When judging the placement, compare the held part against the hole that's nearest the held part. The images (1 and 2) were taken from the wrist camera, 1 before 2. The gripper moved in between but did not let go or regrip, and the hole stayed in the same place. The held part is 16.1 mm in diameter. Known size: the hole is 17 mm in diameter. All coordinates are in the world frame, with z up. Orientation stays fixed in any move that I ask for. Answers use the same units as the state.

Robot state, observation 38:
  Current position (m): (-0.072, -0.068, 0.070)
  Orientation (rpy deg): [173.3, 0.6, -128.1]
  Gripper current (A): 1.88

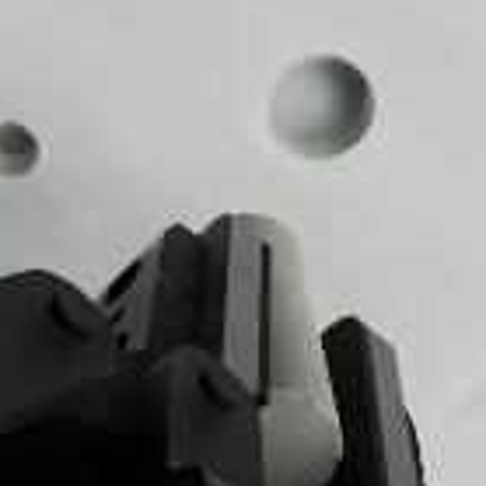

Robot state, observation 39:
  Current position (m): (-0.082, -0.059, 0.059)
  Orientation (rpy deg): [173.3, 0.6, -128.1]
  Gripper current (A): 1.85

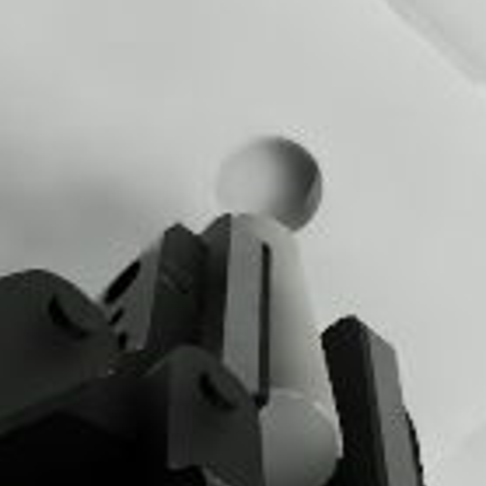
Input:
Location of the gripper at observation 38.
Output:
(-0.072, -0.068, 0.070)
